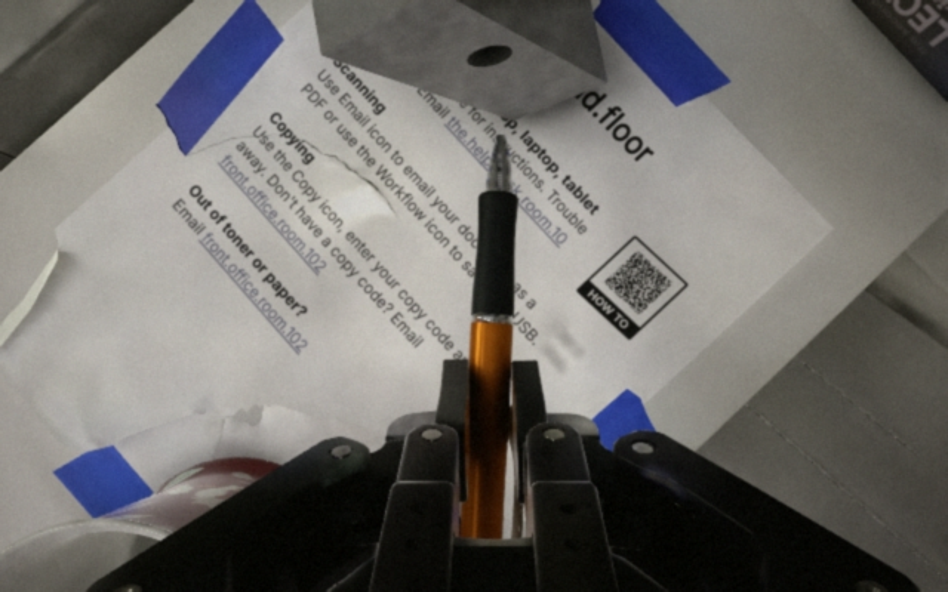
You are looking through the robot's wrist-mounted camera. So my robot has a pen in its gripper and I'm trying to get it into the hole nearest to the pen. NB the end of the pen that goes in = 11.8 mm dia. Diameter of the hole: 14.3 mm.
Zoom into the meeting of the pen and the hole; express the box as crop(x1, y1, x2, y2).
crop(350, 0, 690, 340)
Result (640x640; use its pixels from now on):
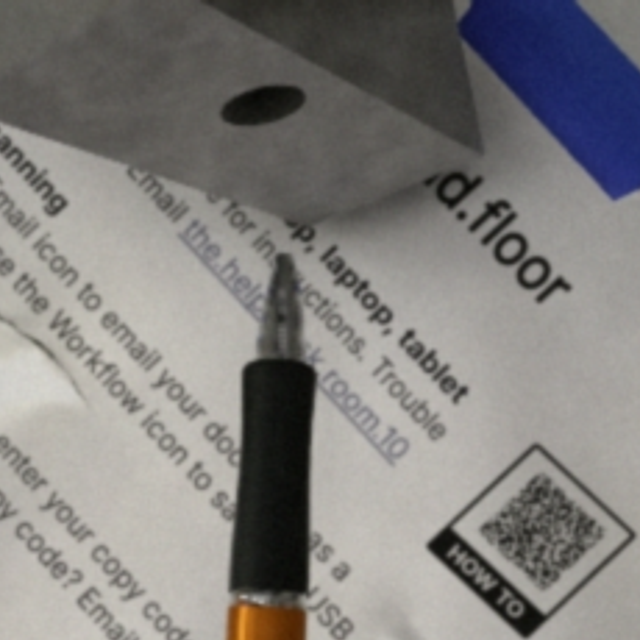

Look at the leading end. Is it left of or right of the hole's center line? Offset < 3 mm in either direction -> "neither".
neither

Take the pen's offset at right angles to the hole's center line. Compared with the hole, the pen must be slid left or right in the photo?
Right

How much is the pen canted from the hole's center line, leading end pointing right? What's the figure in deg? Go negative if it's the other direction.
13

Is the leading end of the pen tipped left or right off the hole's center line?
right
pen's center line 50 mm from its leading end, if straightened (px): [347, 569]
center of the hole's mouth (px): [263, 106]
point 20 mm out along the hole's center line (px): [286, 222]
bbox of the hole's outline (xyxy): [220, 85, 305, 125]
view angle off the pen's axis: 70 degrees
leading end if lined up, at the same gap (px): [295, 269]
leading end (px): [285, 255]

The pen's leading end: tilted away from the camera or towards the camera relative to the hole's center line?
away

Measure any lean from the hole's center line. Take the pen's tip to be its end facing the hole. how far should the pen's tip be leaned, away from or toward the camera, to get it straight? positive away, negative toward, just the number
-4°
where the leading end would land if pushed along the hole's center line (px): [252, 85]
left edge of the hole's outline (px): [220, 115]
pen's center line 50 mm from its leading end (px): [269, 573]
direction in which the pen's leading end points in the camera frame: [0.05, -0.99, 0.12]
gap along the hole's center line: 28 mm

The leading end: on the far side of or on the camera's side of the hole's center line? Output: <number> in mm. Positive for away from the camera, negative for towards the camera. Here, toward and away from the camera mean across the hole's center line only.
-9

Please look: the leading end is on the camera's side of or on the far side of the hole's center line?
camera's side
